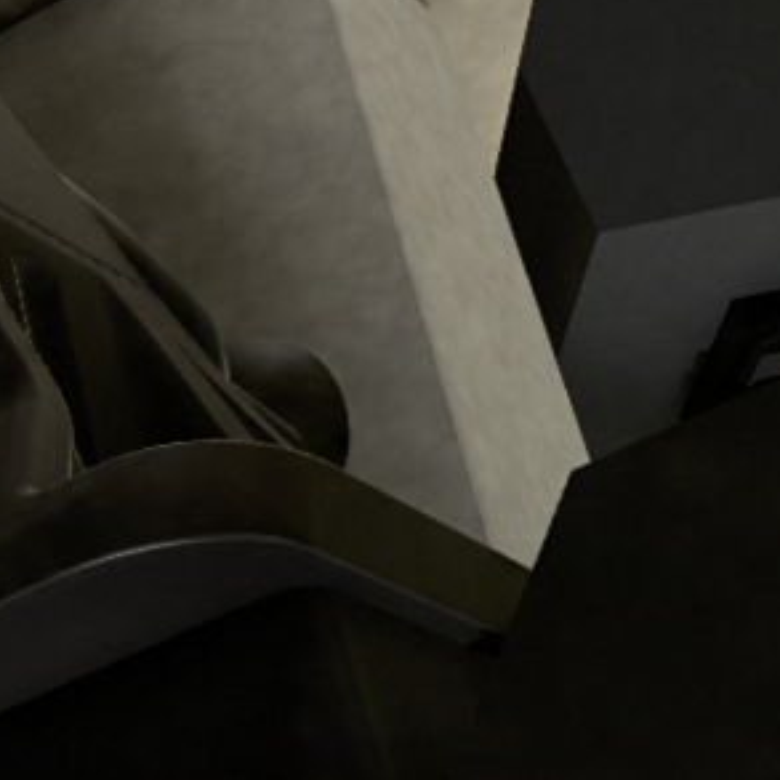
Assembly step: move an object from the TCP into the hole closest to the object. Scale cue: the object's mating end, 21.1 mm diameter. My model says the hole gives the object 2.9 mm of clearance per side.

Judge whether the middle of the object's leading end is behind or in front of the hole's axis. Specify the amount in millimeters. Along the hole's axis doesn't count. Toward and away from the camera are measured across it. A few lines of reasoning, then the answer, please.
Leading end at [274, 456], hole at [249, 443]
Gap along the axis ≈ 17.8 mm
Pushed straight in, it lands at [349, 499]
Its miss has a component of 115.2 px toward the viewer
Scale that way ≈ 7.46 px/mm
Offset = 115.2 / 7.46 = 15.4 mm
Answer: 15.4 mm in front

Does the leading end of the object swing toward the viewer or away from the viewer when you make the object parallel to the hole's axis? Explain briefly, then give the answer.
If it were straight, the object would be seen about 33° from end-on
It's seen about 37° from end-on
Its back end leans 37 - 33 = 4° away from the viewer, so its leading end points toward the viewer
Answer: Away
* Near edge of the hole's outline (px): [335, 492]
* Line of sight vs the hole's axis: 33 deg
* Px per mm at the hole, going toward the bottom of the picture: 8.3
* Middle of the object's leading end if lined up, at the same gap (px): [172, 399]
